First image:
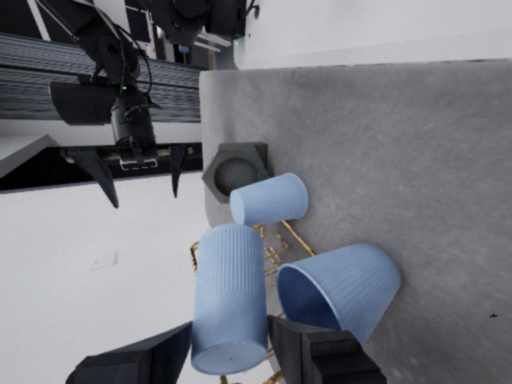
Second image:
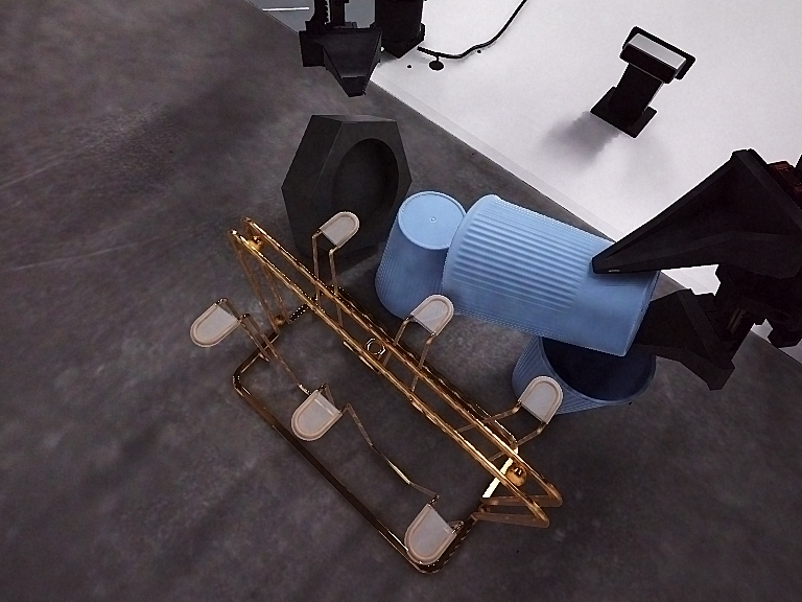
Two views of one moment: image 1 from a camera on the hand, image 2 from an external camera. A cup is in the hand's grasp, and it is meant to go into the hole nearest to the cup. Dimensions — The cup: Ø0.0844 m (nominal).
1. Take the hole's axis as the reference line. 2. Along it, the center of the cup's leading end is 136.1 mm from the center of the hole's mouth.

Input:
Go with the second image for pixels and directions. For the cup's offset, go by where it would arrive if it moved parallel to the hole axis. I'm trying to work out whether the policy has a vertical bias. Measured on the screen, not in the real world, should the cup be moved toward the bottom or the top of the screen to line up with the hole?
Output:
Top

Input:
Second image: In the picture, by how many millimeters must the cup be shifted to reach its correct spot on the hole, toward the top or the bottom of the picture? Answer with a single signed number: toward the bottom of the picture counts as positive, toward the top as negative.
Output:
-22 mm

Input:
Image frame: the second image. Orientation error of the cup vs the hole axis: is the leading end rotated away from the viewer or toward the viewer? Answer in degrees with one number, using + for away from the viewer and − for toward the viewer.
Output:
-2

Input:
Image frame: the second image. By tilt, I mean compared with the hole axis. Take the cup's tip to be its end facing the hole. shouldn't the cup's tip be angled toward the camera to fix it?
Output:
no

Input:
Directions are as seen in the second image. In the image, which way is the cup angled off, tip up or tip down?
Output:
Tip down

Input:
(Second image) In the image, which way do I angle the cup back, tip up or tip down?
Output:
Tip up

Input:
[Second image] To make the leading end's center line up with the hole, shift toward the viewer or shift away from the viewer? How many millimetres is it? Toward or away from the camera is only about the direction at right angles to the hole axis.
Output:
28 mm away

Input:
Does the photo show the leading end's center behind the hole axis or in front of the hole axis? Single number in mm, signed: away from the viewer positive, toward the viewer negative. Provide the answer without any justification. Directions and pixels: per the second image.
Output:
-28
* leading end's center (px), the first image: [231, 249]
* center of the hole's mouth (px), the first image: [236, 179]
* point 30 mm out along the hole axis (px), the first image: [236, 186]
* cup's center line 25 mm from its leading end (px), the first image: [231, 265]
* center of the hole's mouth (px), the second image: [367, 188]
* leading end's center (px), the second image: [475, 256]
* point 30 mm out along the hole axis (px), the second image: [392, 196]
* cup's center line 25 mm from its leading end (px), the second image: [508, 267]
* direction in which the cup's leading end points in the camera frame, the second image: [-0.79, -0.33, 0.51]
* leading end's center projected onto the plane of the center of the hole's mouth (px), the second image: [339, 206]
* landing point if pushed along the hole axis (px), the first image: [232, 194]
